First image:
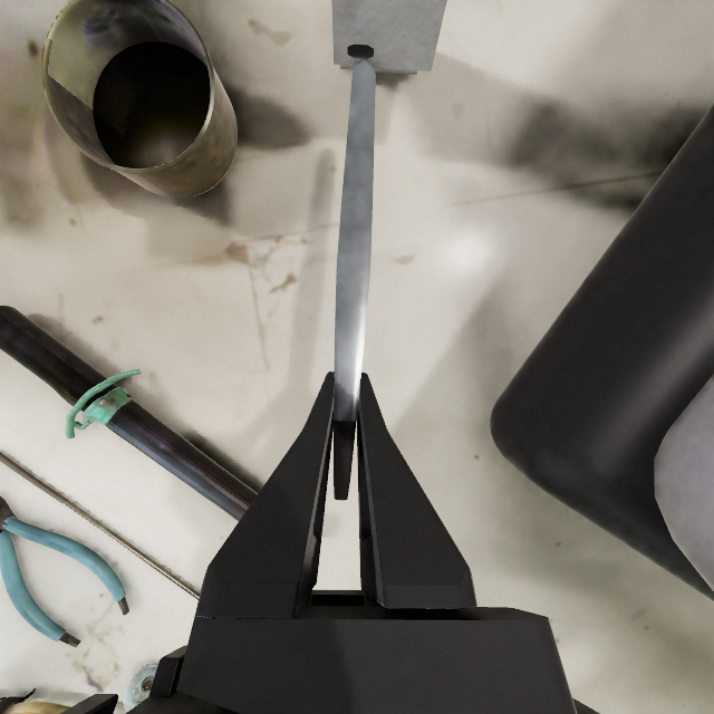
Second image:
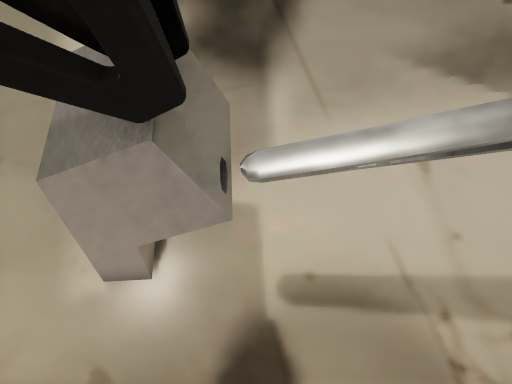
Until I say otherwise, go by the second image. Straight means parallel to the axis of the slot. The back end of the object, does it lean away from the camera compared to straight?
Yes

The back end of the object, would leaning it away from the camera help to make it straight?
No

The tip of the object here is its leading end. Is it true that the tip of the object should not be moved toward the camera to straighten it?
Yes

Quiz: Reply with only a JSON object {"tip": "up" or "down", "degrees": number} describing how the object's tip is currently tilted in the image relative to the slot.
{"tip": "up", "degrees": 7.8}

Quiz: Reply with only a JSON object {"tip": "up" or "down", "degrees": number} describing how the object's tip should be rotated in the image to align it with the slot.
{"tip": "down", "degrees": 7.8}

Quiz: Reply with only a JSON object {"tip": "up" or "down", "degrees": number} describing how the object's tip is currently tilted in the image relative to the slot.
{"tip": "up", "degrees": 7.8}

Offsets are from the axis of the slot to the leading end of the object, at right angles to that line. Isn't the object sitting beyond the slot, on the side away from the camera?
Yes

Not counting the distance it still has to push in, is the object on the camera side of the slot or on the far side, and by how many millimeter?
On the far side, 3.4 mm.
